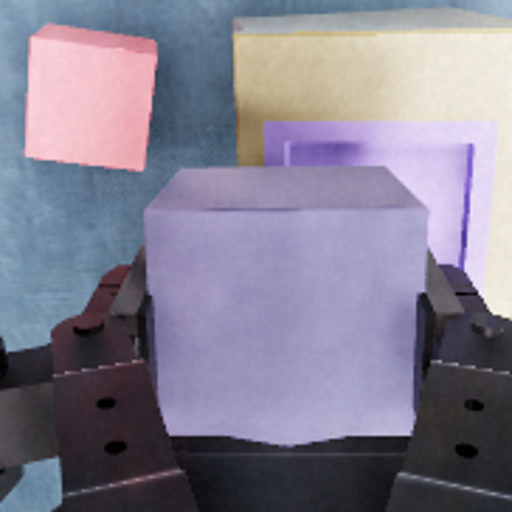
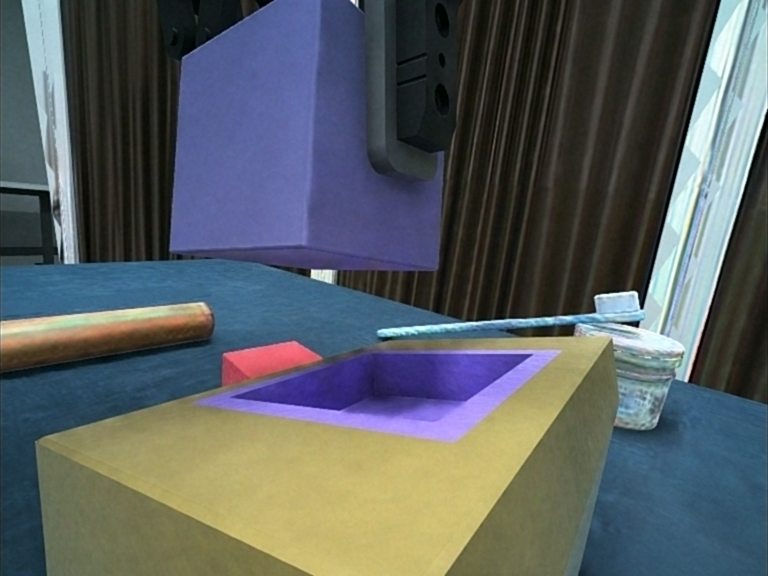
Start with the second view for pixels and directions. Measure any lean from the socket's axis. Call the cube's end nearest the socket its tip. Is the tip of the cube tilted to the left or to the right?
The tip is tilted to the left.

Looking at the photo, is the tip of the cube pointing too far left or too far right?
It's pointing too far left.

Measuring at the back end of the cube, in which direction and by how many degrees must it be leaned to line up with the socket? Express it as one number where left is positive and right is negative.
+9°

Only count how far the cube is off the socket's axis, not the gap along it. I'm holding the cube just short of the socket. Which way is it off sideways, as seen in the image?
Left.

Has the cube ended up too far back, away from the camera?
Yes

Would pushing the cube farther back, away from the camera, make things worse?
Yes
